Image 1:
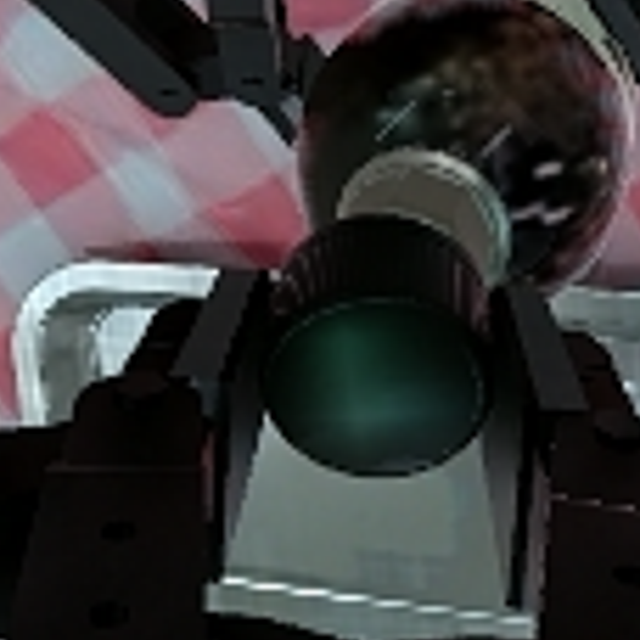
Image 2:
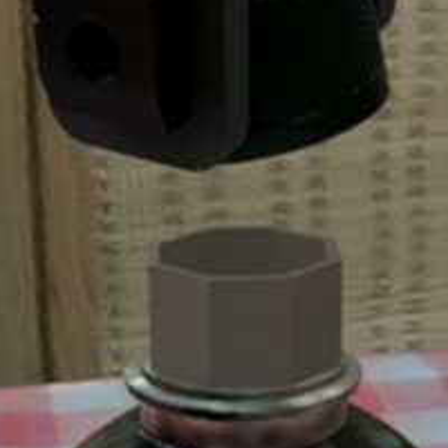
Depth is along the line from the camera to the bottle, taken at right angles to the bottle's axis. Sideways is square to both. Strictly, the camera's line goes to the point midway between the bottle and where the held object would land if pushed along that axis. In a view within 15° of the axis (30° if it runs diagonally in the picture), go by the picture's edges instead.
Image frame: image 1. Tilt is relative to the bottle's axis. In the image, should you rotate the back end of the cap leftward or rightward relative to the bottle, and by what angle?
Leftward, 14°
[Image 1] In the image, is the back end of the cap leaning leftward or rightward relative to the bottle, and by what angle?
Rightward, 14°
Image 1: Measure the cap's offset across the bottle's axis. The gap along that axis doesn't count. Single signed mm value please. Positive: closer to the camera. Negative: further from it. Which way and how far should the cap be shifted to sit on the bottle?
-3.4
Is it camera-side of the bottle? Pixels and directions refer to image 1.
Yes.
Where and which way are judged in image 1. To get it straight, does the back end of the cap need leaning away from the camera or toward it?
Toward the camera
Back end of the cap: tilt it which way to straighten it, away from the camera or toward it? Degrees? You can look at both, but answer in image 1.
Toward the camera, 4°
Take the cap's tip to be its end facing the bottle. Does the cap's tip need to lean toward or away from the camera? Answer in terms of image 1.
It needs to lean away from the camera.
